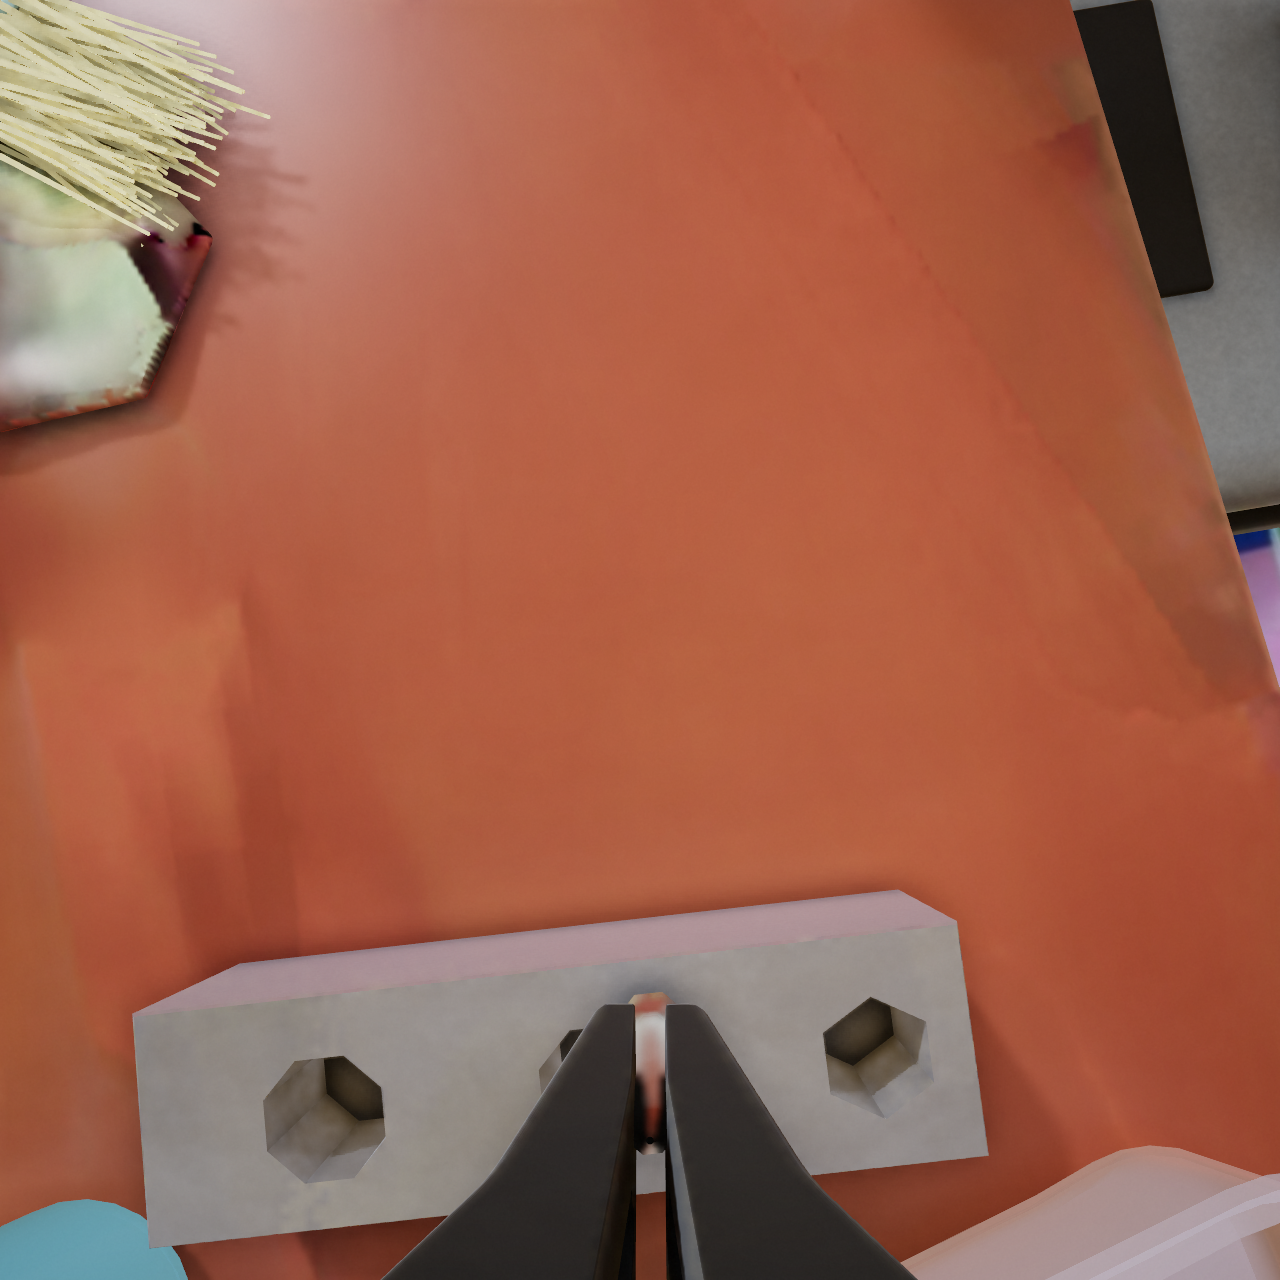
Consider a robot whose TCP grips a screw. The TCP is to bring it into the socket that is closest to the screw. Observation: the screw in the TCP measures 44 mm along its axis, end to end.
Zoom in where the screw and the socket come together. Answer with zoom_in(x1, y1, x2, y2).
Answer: zoom_in(390, 800, 850, 1260)
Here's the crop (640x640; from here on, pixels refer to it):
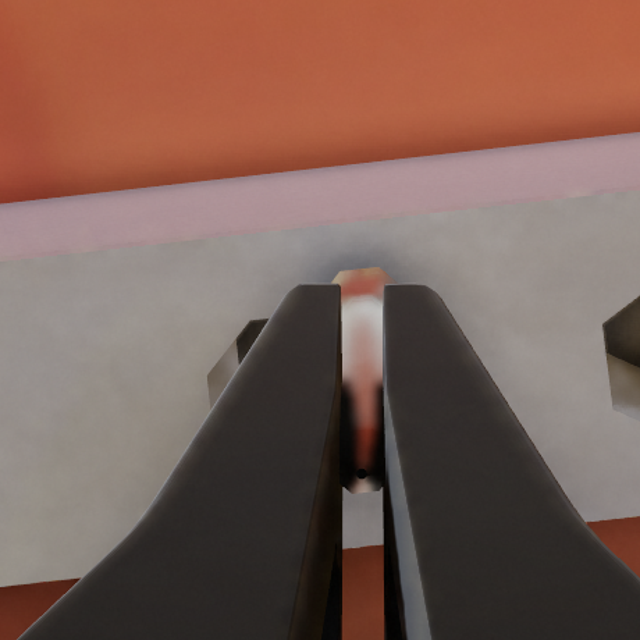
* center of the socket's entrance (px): [293, 401]
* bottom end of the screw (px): [364, 314]
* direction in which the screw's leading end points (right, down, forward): [0.01, 0.10, 0.99]
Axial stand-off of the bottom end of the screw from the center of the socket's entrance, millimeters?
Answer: Unclear from nearly end-on: roughly 0 to 6 mm. A look from the side would settle it.
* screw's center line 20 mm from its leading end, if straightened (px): [361, 374]
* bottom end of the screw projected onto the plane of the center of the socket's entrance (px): [364, 309]
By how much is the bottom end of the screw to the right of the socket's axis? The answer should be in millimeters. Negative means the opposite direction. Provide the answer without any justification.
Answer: +5.7
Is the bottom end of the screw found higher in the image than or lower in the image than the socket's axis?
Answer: higher
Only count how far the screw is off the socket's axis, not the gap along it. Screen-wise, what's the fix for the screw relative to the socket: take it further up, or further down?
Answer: Take it further down on the screen.
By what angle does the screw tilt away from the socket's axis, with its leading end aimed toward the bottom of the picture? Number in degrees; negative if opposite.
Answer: 0
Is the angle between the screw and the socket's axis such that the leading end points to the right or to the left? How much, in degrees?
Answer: 0°
